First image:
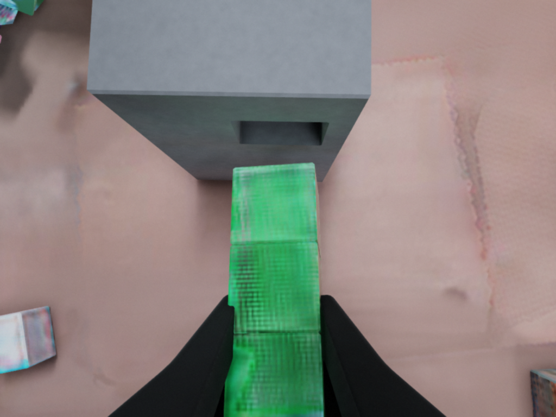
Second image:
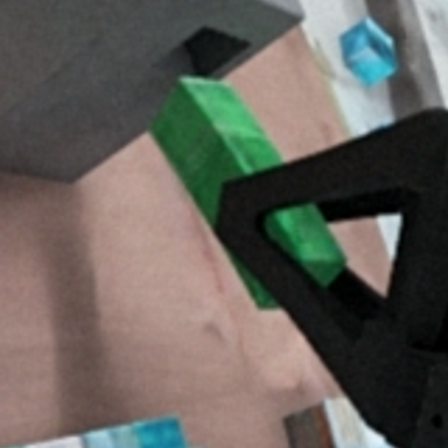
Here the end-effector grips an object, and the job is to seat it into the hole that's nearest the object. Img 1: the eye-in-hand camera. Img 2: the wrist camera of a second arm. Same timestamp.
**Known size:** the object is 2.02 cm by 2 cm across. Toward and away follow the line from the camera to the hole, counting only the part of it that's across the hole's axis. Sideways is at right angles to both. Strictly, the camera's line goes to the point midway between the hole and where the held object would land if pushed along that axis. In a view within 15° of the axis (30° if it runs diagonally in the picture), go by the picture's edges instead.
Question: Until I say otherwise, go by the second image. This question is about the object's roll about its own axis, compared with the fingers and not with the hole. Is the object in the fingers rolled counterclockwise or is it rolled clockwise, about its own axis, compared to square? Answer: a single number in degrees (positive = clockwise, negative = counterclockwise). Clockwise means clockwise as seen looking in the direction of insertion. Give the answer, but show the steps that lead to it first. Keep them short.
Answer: Across its leading end, its midline runs from (170, 131) to (205, 78)
Square in the fingers, that would run from (167, 131) to (208, 79)
So it's rolled about 7° counterclockwise
=> -7
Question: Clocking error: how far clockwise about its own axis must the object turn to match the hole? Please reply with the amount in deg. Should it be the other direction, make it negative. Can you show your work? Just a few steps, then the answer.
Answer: Across its leading end, its midline runs from (170, 131) to (205, 78)
Matched to the hole, that would run from (167, 131) to (208, 79)
So it's rolled about 7° counterclockwise
=> 7
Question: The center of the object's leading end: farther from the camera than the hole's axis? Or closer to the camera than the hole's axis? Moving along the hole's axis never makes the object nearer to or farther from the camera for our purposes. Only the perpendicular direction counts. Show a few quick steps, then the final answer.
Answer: The second image: leading end at (188, 105), hole at (202, 55)
The first image: leading end at (278, 181), hole at (280, 134)
Let g be the gap along the axis, d the offset away from the second image's camera, and s the offset to the right in the second image
s ≈ -8.8 mm
In the second image it looks 11.2 mm out along the axis: 0.89 g + 0.45 d + 0.01 s = 11.2
In the first image it looks -0.2 mm across the axis (right is positive): 0.85 d + 0.52 s = -0.2
Solving: g = 10.1 mm, d = 5.1 mm
=> Farther
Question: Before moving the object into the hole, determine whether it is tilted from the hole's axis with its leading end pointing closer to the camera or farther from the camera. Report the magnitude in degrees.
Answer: Farther, 7 degrees
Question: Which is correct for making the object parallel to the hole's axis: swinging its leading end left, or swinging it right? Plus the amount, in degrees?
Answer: Right, 14 degrees
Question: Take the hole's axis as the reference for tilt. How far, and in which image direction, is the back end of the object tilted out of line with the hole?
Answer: 14° to the right
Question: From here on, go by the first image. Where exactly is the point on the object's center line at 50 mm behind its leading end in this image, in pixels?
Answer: (279, 383)
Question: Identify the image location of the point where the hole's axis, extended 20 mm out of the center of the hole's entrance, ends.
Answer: (278, 215)
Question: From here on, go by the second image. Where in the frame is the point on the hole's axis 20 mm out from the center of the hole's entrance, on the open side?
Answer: (227, 121)
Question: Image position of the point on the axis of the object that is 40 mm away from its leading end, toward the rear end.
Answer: (265, 221)
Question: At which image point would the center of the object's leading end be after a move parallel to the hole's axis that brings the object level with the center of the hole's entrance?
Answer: (176, 73)
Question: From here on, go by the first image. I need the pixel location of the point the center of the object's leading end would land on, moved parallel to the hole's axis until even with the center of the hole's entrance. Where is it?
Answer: (279, 144)
